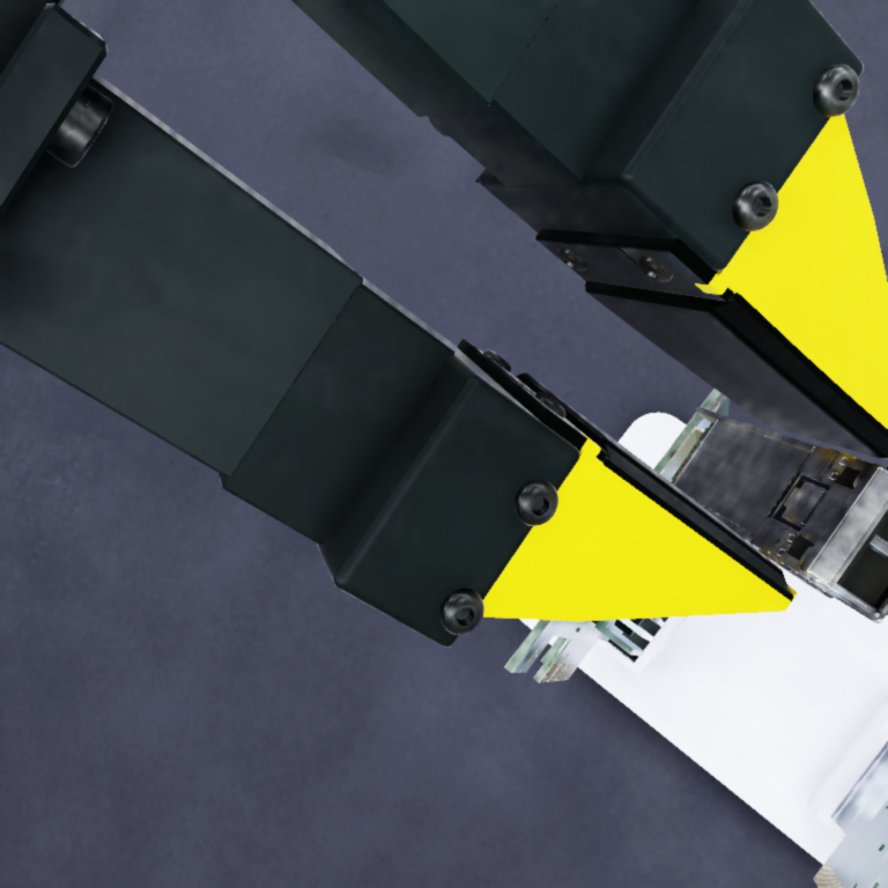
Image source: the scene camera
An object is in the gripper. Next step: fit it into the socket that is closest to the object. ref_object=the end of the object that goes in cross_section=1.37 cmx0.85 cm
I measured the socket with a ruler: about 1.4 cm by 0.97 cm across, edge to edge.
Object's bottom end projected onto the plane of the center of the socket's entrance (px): [693, 477]
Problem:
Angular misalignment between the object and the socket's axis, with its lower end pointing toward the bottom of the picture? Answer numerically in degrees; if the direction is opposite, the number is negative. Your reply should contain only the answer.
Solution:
-20
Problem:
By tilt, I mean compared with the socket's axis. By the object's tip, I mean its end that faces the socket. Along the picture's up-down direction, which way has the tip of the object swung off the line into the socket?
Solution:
Upward
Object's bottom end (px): [692, 456]
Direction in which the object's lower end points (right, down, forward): [-0.11, -0.15, 0.98]
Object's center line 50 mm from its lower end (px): [854, 533]
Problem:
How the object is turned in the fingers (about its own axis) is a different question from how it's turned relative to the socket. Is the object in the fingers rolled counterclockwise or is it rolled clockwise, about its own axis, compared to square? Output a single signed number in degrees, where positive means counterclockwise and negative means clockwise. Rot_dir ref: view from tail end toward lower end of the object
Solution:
1
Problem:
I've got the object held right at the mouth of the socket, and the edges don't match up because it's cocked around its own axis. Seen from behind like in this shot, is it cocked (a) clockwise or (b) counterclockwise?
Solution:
b
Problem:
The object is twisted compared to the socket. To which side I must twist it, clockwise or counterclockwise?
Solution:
Clockwise
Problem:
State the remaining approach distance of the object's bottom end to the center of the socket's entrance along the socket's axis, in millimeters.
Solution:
Can't tell exactly from nearly end-on: roughly 13 to 33 mm. A side view would help.
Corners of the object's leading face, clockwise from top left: [696, 404], [739, 434], [689, 508], [645, 479]
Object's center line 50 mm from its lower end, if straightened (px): [689, 369]
